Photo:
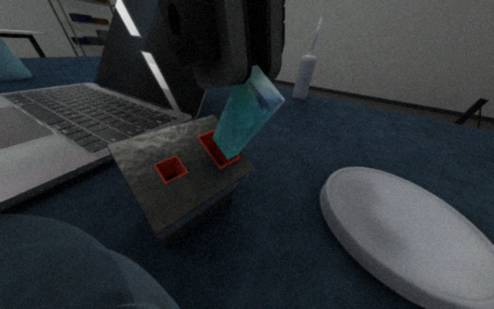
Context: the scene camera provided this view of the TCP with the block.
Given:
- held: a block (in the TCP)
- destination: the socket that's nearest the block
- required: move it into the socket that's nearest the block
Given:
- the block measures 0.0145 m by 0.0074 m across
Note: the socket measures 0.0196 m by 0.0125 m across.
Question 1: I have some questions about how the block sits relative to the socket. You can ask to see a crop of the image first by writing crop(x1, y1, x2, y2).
crop(140, 20, 310, 190)
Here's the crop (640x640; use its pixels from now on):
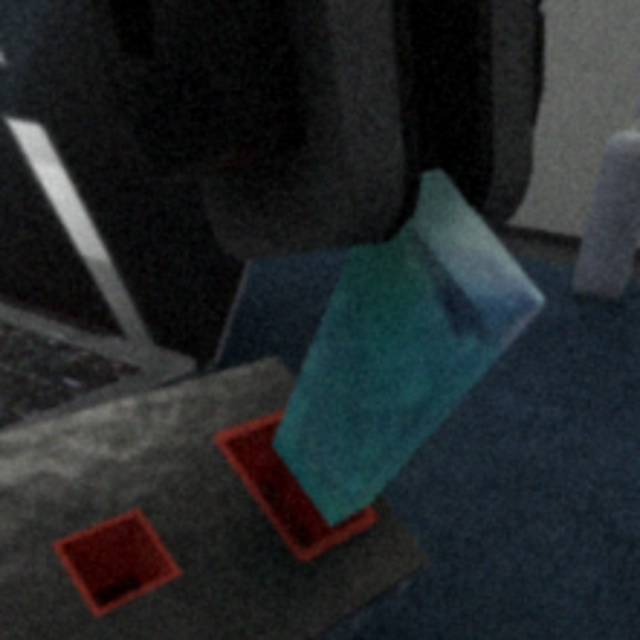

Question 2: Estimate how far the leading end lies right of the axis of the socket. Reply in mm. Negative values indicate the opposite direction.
3

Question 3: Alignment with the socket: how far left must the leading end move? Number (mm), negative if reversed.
3

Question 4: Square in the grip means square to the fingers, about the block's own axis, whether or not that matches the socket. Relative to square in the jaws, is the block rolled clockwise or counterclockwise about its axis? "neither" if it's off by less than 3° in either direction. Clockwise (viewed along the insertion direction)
counterclockwise

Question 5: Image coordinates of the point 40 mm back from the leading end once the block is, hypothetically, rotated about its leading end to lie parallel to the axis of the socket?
(448, 221)

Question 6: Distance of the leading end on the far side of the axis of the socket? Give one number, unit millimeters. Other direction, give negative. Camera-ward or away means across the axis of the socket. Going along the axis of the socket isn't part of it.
0

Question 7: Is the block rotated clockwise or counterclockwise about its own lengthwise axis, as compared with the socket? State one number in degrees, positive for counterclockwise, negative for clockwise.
3

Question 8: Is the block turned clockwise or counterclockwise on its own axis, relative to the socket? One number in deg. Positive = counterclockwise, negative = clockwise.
3

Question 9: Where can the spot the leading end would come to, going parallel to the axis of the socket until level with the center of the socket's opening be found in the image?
(313, 488)

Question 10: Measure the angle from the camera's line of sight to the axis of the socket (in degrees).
35°

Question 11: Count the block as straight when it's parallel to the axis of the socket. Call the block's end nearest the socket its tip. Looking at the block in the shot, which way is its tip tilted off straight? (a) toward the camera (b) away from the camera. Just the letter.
b

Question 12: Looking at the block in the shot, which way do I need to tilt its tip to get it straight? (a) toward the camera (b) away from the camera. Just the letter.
a

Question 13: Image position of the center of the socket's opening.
(297, 478)

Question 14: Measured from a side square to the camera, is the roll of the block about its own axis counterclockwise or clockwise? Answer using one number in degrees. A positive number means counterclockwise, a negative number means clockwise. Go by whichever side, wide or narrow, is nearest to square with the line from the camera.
-25

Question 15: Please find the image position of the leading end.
(320, 474)
